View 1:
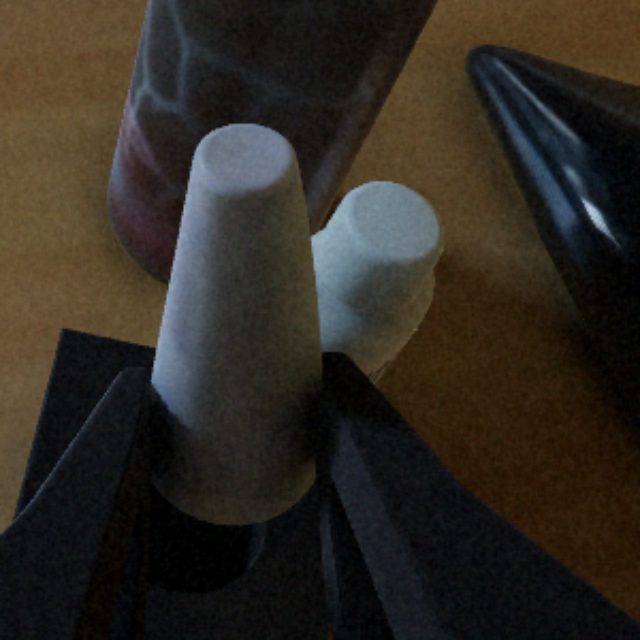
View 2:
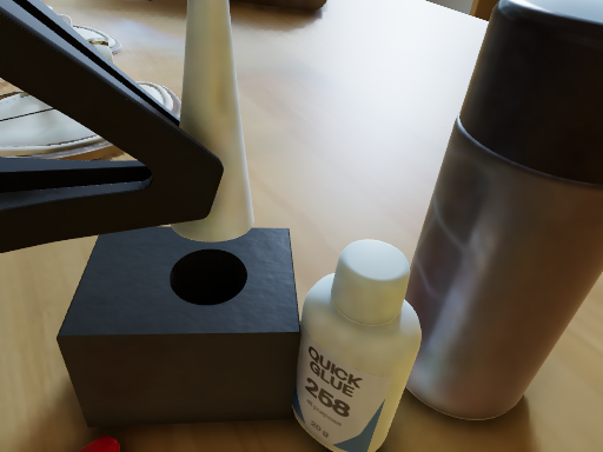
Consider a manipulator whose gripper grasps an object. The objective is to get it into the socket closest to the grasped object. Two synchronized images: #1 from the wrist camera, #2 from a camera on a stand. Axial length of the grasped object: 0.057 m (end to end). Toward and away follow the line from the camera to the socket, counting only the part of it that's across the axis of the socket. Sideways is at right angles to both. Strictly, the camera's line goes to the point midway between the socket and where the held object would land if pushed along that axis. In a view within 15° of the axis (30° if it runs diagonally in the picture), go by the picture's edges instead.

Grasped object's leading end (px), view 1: (231, 444)
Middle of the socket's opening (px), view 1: (186, 511)
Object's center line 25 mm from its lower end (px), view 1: (236, 345)
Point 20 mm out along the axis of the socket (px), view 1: (216, 457)
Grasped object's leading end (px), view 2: (212, 223)
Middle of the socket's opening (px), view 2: (208, 275)
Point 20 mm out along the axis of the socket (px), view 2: (206, 221)
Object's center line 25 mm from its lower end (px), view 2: (210, 131)
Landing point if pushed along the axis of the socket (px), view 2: (214, 279)
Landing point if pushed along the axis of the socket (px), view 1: (199, 501)

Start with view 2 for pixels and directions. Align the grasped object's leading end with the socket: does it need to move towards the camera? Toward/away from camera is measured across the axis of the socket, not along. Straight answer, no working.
No

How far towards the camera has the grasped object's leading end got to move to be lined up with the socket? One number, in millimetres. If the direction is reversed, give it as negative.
-1.8

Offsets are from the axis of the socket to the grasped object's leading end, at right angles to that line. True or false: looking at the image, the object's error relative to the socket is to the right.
True

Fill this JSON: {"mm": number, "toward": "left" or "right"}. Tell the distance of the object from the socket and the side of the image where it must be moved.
{"mm": 1.7, "toward": "left"}

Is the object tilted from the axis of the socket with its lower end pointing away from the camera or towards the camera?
Towards

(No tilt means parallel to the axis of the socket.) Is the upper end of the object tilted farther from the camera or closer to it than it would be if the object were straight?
farther
